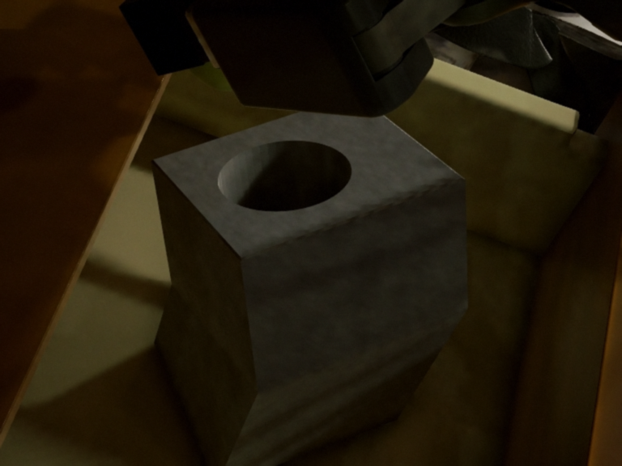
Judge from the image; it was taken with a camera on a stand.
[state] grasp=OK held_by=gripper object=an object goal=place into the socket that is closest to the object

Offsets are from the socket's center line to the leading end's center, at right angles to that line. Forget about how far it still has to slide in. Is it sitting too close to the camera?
No

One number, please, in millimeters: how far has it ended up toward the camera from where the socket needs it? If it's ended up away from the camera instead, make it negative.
-7.2 mm

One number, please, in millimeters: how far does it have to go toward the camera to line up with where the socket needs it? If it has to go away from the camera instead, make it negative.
+7.2 mm

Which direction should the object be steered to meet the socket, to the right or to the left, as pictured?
It should be steered to the right.
